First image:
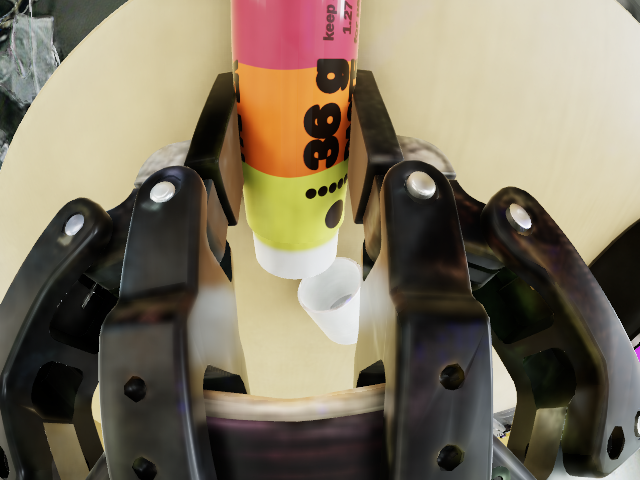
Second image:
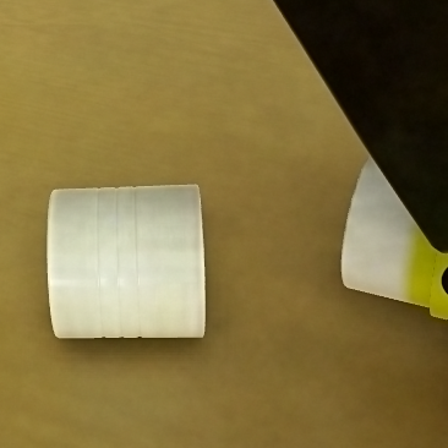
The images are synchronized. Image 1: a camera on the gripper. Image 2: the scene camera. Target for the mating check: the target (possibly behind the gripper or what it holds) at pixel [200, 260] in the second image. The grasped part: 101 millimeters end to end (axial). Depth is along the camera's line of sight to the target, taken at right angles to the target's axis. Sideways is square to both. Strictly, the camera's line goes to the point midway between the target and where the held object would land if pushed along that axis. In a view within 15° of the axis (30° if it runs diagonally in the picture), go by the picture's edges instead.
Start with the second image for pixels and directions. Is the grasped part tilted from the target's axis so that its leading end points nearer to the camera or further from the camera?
Further
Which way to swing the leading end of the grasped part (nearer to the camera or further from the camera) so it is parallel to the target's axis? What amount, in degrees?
Nearer, 22 degrees
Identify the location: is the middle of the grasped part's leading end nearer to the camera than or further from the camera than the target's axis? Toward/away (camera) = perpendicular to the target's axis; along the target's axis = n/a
Nearer
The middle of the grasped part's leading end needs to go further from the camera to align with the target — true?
Yes
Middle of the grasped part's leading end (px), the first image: (296, 250)
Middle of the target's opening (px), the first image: (328, 283)
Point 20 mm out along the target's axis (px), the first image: (307, 251)
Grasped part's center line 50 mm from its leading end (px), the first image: (294, 95)
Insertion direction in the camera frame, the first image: [0.41, 0.69, 0.59]
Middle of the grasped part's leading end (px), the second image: (362, 216)
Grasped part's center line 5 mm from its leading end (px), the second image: (391, 222)
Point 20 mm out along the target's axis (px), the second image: (308, 257)
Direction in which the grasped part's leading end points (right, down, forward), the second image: [-0.82, -0.20, 0.53]
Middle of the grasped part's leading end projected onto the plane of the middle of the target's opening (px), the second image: (200, 221)
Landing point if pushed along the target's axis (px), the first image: (330, 299)
